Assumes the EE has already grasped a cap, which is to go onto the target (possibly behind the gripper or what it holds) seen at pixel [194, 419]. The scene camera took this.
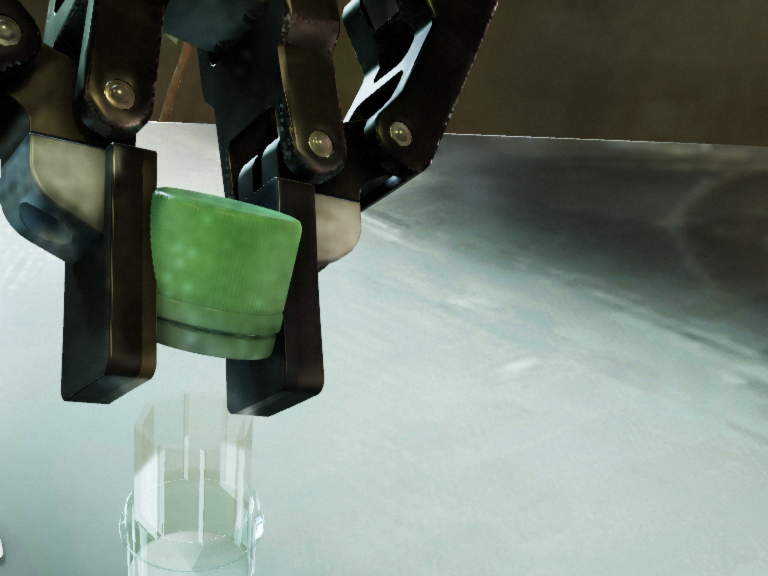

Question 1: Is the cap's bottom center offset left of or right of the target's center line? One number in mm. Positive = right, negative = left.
+0.2

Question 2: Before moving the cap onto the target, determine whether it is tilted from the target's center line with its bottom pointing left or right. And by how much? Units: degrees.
left, 12°

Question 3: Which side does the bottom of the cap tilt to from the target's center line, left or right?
left

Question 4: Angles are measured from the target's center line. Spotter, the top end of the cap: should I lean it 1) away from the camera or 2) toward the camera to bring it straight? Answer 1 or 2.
2

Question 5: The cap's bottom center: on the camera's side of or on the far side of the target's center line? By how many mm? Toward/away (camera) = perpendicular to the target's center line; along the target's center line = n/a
camera's side, 3.1 mm

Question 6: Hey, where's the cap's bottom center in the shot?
(197, 338)

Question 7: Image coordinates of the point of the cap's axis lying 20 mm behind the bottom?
(225, 220)

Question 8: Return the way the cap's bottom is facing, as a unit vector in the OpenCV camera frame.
[-0.24, 0.96, 0.11]

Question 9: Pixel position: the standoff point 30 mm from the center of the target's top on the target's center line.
(197, 261)

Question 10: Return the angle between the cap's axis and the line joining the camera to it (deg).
79°

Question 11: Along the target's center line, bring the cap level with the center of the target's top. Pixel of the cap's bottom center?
(196, 429)
